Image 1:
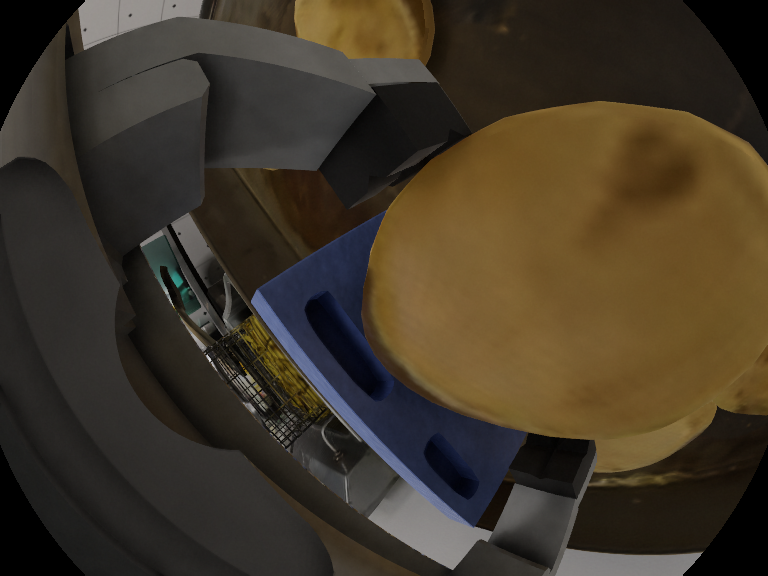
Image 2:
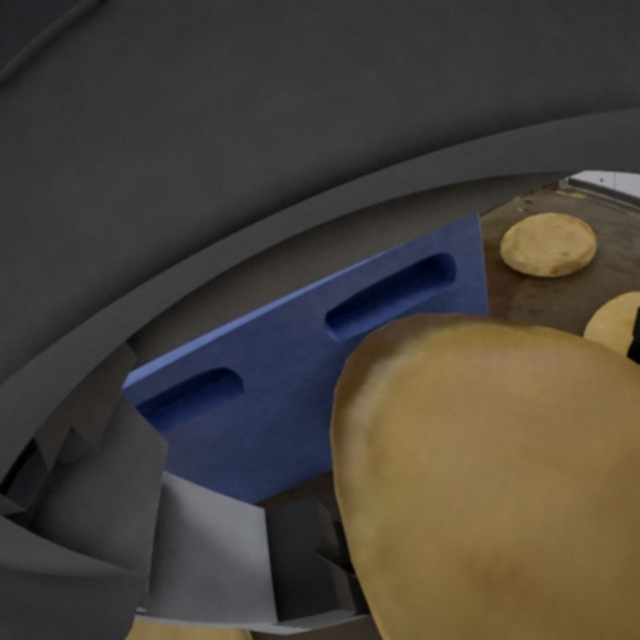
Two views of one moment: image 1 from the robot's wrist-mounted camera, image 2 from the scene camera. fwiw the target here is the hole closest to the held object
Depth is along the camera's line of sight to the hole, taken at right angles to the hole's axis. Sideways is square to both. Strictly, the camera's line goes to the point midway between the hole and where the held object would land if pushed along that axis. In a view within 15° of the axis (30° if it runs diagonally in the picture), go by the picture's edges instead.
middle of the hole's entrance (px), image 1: (350, 348)
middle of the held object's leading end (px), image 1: (385, 356)
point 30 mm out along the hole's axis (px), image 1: (400, 338)
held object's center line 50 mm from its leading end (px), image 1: (494, 337)
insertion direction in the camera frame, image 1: [-0.53, 0.27, 0.80]
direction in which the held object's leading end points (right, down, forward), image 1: [-0.46, 0.28, 0.85]
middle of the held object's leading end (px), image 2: (380, 334)
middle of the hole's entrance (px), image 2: (395, 294)
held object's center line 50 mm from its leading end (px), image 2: (505, 454)
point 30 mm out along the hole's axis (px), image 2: (458, 351)
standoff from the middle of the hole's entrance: 5.1 mm
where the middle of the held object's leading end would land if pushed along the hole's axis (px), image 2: (373, 325)
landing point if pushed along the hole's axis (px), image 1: (377, 357)
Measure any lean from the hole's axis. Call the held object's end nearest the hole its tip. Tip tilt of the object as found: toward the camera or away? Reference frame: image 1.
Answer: As found, the tip is tilted 5° away from the camera.
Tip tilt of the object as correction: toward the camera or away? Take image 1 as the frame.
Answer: As correction, the tip should be tilted 5° toward the camera.
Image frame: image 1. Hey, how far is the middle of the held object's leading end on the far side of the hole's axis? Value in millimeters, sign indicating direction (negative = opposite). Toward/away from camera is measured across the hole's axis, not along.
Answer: +10.3
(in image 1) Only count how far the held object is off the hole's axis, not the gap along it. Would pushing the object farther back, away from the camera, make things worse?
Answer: Yes
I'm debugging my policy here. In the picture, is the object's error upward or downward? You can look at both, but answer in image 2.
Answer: Downward
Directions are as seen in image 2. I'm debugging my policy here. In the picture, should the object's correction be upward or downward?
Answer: Upward
